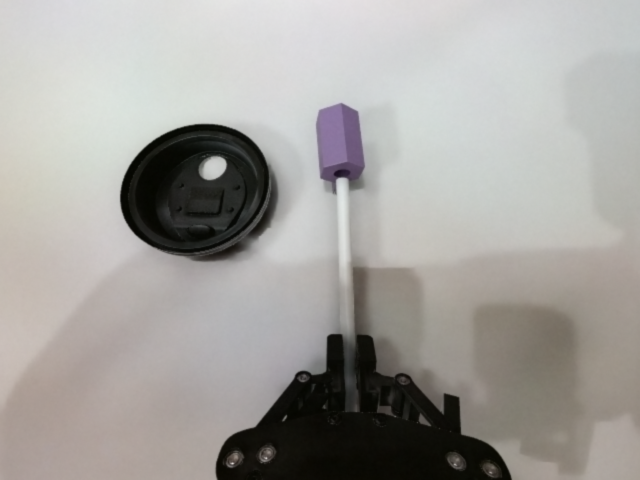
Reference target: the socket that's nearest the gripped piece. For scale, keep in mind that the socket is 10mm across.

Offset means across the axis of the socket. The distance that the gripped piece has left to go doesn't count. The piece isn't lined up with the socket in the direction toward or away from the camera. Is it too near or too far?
Too far
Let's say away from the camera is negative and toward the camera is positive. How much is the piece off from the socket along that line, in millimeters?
-7.2 mm
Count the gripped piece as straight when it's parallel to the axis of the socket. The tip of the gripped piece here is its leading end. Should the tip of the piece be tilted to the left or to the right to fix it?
The tip should be tilted to the left.
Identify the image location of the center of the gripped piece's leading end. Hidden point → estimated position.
(342, 180)
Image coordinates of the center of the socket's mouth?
(342, 173)
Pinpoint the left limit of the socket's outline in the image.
(333, 174)
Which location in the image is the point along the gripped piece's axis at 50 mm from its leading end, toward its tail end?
(344, 260)
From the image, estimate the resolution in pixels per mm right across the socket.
1.7
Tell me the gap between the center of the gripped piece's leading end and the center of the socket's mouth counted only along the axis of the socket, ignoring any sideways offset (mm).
1.0 mm
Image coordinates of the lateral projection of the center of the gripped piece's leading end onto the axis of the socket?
(342, 175)
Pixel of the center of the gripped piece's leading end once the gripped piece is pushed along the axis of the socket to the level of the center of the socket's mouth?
(342, 178)
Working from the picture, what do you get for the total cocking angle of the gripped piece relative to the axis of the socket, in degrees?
4°
